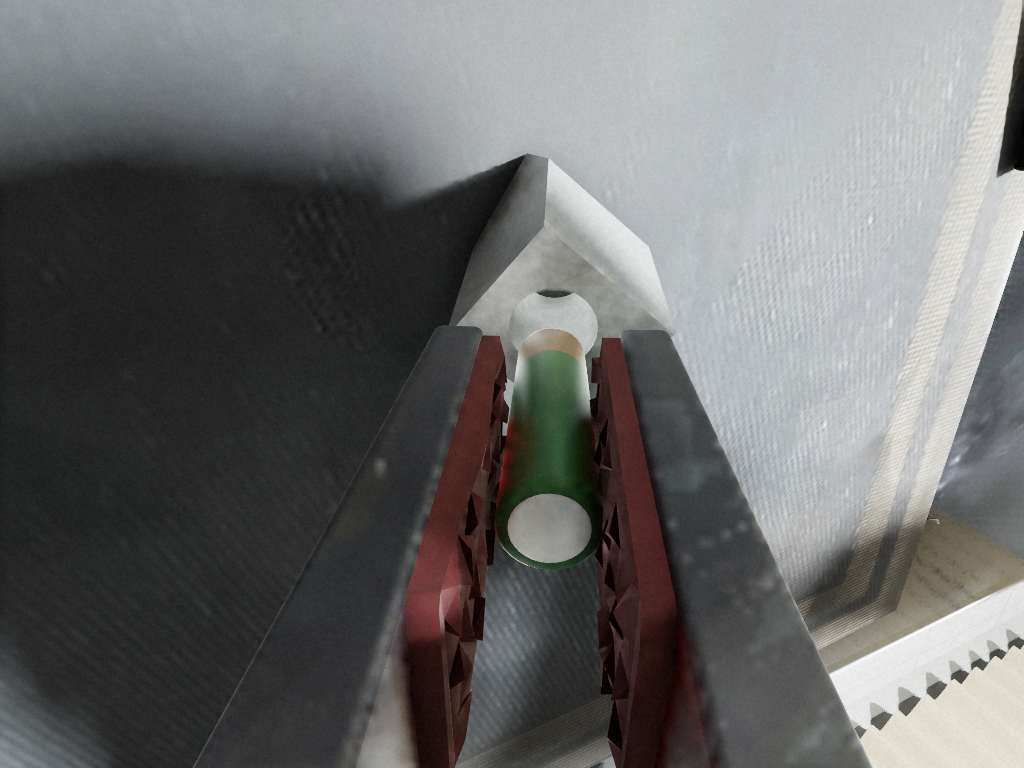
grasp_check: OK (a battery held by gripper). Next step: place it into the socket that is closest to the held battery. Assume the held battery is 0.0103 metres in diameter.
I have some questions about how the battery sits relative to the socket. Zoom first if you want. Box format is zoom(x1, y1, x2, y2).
zoom(370, 170, 750, 550)
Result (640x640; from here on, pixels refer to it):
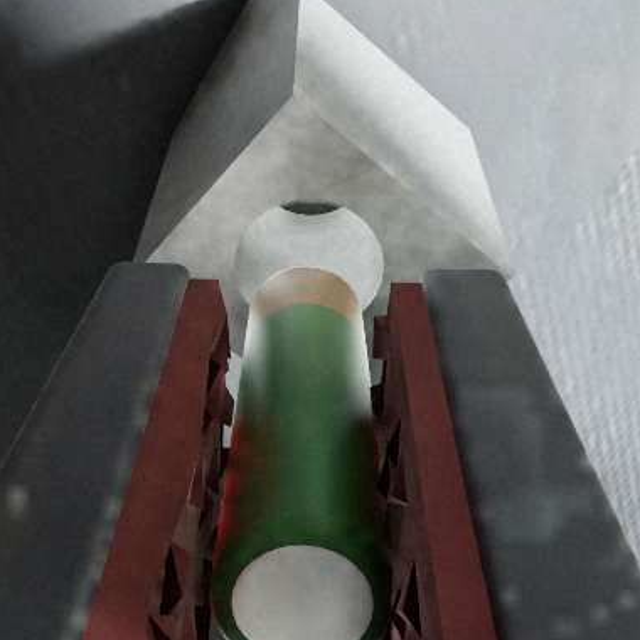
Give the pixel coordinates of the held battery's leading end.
x=305, y=312
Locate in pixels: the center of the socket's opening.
x=308, y=268
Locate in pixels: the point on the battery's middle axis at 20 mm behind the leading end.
x=304, y=407
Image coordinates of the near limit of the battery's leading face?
x=306, y=261
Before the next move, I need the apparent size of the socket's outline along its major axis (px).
149
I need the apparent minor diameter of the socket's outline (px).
131
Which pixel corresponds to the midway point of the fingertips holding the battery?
x=301, y=386
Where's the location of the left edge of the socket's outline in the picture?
x=234, y=266
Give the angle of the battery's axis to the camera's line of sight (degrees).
21
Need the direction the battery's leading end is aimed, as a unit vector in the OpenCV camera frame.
[0.06, -0.40, 0.91]
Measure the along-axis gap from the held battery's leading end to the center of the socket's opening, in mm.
4.7
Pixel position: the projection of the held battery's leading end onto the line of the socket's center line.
x=308, y=292
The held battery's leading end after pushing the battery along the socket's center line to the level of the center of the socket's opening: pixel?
x=306, y=288
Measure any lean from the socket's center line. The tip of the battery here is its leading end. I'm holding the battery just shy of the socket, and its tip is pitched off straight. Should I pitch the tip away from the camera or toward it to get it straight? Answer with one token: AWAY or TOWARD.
TOWARD
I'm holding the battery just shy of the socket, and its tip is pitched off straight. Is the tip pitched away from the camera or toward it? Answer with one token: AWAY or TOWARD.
AWAY
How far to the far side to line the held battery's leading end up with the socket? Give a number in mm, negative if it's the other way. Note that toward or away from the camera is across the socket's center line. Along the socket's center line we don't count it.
-2.2
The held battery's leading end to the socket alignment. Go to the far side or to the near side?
Near side
